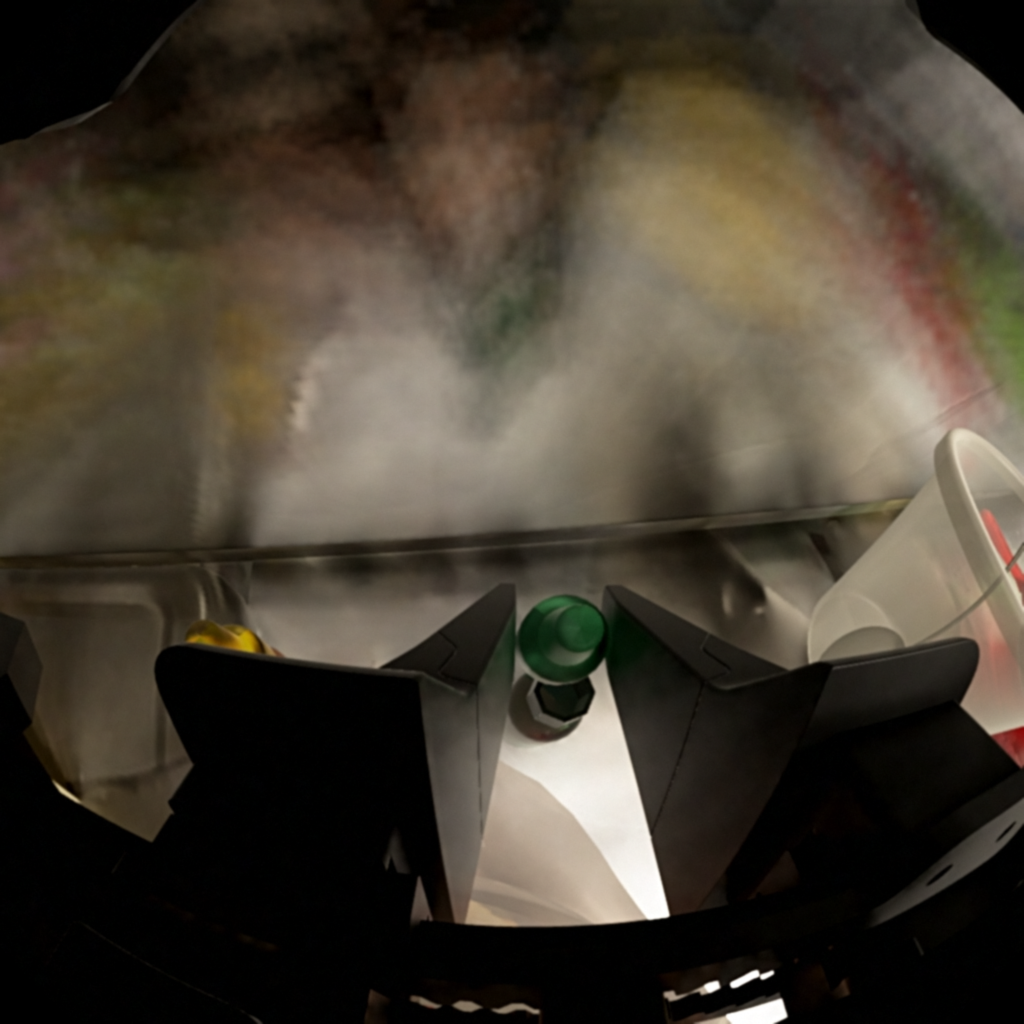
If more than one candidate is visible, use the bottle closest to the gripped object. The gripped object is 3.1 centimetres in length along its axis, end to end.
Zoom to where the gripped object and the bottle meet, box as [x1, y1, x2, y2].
[440, 530, 710, 800]
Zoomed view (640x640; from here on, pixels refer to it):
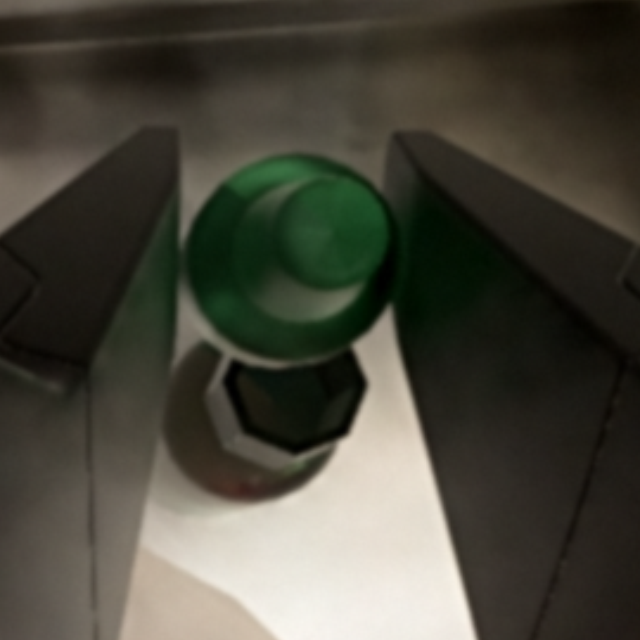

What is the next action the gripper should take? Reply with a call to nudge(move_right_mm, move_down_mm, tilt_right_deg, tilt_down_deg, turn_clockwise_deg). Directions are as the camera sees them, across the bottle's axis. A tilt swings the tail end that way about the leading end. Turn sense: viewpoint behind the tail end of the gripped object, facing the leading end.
nudge(3.3, 10.4, 8, -11, 0)

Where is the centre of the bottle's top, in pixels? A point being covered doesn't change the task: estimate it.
(295, 382)

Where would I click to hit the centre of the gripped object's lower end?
(277, 269)

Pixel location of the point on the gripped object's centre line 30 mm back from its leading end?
(312, 227)

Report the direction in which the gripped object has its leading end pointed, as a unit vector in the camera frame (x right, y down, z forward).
[0.01, 0.38, 0.92]

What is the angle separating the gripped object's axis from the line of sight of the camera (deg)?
8°

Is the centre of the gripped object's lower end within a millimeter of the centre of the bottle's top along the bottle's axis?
No

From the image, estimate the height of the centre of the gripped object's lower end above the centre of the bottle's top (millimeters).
7.5 mm

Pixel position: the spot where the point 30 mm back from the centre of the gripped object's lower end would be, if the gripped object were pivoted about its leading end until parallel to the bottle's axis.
(362, 154)

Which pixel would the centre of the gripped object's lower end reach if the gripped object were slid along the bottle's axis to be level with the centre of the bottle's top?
(262, 289)
